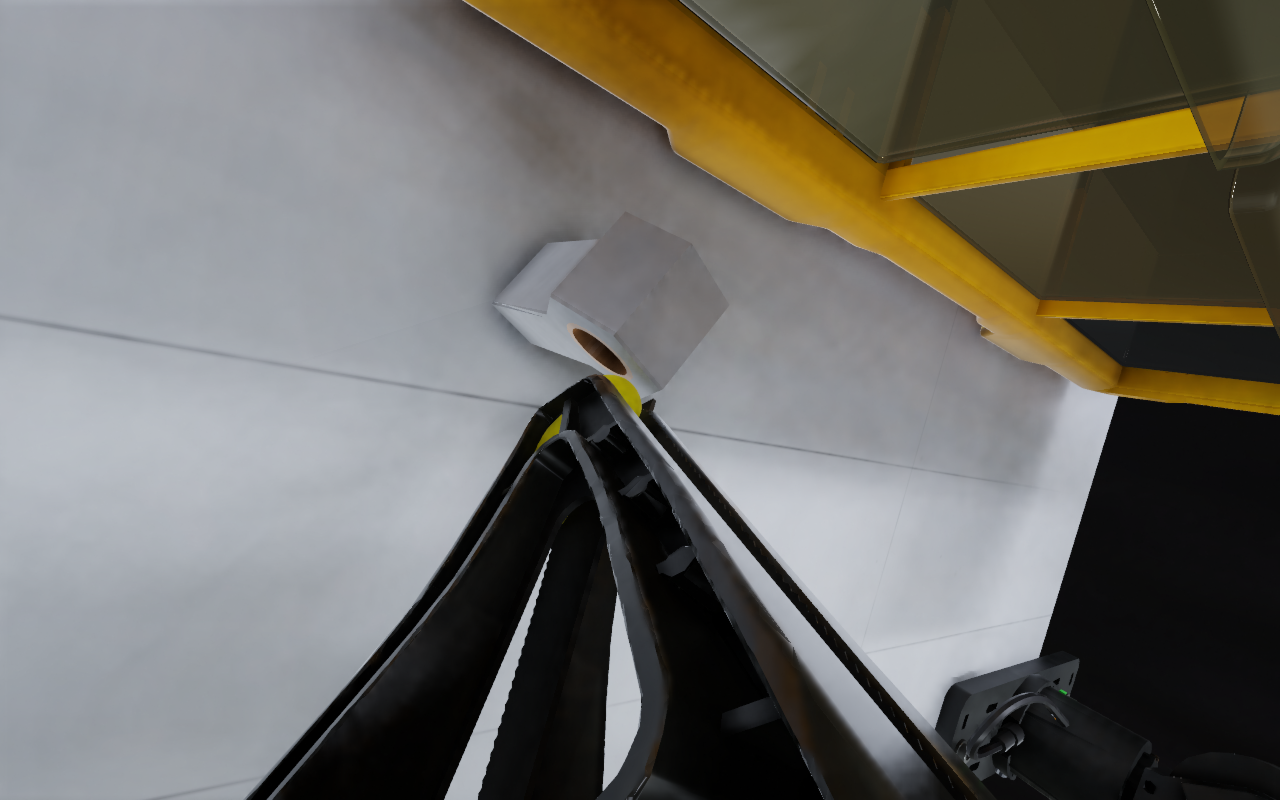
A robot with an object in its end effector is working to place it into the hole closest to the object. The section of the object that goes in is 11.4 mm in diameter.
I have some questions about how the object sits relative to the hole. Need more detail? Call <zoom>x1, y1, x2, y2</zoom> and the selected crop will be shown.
<zoom>490, 260, 720, 490</zoom>
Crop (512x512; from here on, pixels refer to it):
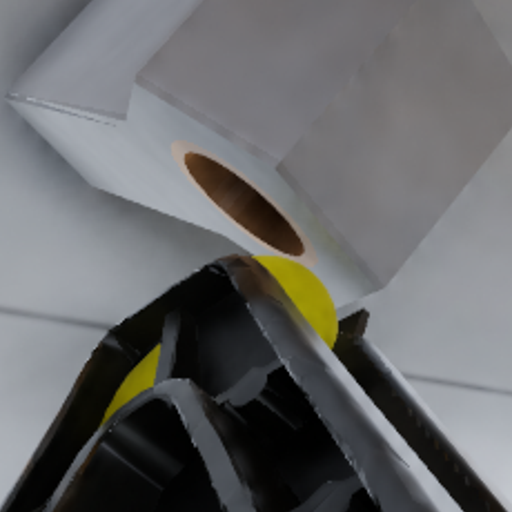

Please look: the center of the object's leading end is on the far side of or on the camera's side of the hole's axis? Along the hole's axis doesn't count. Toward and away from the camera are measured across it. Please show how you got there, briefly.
Leading end at x=309, y=271, hole at x=243, y=205
Gap along the axis ≈ 2.2 mm
Pushed straight in, it lands at x=327, y=249
Its miss has a component of 19.7 px towards the camera
Scale that way ≈ 3.22 px/mm
Offset = 19.7 / 3.22 = 6.1 mm
Answer: Camera's side

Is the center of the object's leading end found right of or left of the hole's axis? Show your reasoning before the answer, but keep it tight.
Leading end at x=309, y=271, hole at x=243, y=205
Gap along the axis ≈ 2.2 mm
Pushed straight in, it lands at x=327, y=249
Its miss has a component of 92.4 px right
Scale that way ≈ 12.97 px/mm
Offset = 92.4 / 12.97 = 7.1 mm
Answer: Right

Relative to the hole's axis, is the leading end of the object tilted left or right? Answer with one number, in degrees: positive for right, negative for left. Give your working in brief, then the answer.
Leading end at x=309, y=271
10 mm back along its center line: x=225, y=377
If it were straight, that would be at x=224, y=375
The difference has a component of 2.2 px right
At about 13.75 px/mm, that's 2.2 / 13.75 = 0.2 mm
Its back end leans asin(0.2 / 10) = 1° that way, so its leading end points left
Answer: -1

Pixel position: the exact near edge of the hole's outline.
x=254, y=188

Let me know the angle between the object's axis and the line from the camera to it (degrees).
78°

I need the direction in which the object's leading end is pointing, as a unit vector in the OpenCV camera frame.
[0.60, -0.77, 0.19]
